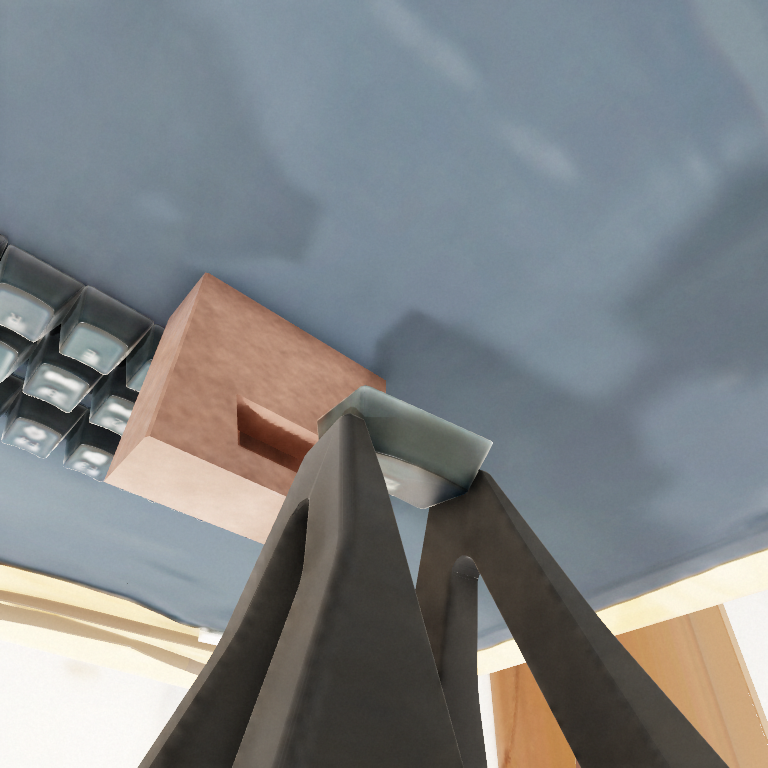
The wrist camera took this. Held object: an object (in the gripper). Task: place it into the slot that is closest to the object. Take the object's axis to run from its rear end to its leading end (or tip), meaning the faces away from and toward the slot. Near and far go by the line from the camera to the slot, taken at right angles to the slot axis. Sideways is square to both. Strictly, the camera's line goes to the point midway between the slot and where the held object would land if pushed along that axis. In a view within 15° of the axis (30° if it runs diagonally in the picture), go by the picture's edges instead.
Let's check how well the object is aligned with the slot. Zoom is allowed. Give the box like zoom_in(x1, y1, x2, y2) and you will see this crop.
zoom_in(170, 280, 550, 660)
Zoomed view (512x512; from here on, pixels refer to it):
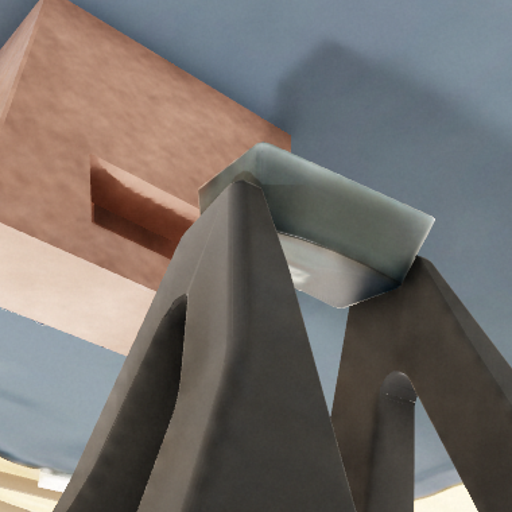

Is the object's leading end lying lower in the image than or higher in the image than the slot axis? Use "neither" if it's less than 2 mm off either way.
lower
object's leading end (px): [275, 255]
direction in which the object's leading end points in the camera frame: [-0.53, 0.42, 0.73]
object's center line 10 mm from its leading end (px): [315, 231]

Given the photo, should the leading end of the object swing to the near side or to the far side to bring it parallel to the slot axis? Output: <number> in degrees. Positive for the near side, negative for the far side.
13

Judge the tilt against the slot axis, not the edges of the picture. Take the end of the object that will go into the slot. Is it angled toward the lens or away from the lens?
Away from the lens
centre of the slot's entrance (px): [163, 222]
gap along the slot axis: 22.3 mm
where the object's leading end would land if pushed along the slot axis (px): [183, 317]
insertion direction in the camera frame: [-0.65, 0.51, 0.56]

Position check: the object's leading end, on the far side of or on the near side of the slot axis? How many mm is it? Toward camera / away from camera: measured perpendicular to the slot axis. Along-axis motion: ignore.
near side, 8.7 mm
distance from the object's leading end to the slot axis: 16.6 mm
